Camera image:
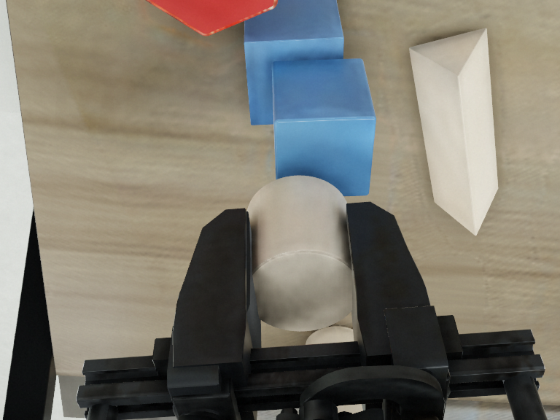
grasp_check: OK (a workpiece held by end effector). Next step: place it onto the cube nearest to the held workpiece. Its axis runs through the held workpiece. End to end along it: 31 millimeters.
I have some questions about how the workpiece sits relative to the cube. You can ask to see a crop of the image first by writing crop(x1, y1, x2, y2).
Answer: crop(140, 10, 470, 340)
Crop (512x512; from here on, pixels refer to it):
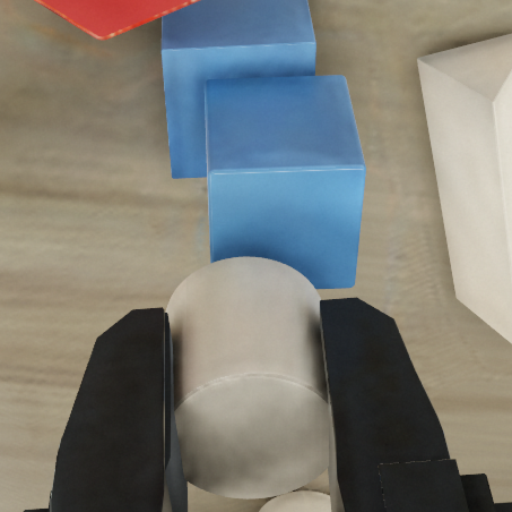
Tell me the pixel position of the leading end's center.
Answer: (244, 318)
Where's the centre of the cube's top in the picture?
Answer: (285, 233)
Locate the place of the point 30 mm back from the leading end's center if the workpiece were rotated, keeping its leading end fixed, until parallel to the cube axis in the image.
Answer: (253, 448)
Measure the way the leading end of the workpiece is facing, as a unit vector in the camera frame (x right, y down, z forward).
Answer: [-0.02, -0.63, 0.78]
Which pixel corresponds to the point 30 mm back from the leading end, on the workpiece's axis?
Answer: (252, 438)
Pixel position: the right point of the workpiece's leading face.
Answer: (323, 311)
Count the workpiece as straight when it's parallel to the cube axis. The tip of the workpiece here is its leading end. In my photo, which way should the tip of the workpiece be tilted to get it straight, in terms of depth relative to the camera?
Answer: Toward the camera
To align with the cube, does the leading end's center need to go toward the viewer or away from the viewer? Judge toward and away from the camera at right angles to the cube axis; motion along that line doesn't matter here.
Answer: Toward
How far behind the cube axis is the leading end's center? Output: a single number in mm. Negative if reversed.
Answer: 13
